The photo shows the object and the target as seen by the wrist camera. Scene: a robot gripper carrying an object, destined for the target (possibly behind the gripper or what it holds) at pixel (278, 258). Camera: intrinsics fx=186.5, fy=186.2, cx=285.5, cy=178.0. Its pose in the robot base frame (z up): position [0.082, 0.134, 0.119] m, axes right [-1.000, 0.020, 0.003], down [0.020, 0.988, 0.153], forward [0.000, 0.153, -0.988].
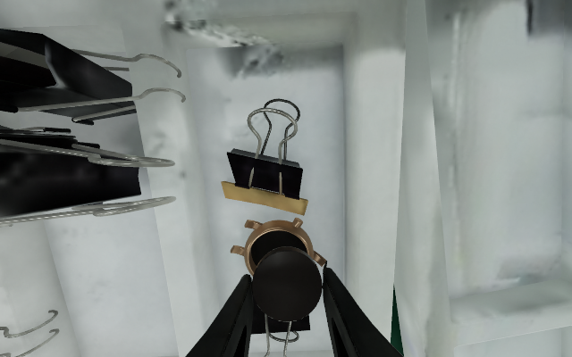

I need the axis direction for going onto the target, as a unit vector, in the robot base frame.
[0.00, 0.00, -1.00]
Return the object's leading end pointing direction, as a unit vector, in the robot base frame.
[0.00, 0.20, -0.98]
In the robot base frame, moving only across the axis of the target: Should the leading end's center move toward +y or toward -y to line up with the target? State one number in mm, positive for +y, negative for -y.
-4.6
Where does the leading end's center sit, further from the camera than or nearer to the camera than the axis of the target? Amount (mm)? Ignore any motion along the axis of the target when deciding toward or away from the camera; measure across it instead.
Further, 4.4 mm
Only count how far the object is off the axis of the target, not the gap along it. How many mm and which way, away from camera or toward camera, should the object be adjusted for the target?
4.4 mm toward the camera.
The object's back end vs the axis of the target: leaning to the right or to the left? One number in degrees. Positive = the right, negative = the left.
-1
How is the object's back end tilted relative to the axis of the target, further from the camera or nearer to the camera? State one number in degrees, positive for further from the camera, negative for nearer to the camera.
-11
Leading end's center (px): (287, 278)
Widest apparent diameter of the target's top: 68 px
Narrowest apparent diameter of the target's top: 62 px
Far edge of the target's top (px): (278, 289)
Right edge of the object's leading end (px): (319, 279)
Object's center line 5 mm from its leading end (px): (287, 283)
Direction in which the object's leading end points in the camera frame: [0.01, 0.04, 1.00]
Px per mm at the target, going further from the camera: 1.6
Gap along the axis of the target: 11.4 mm
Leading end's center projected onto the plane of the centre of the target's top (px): (286, 265)
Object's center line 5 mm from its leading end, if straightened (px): (287, 285)
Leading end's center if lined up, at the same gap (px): (277, 271)
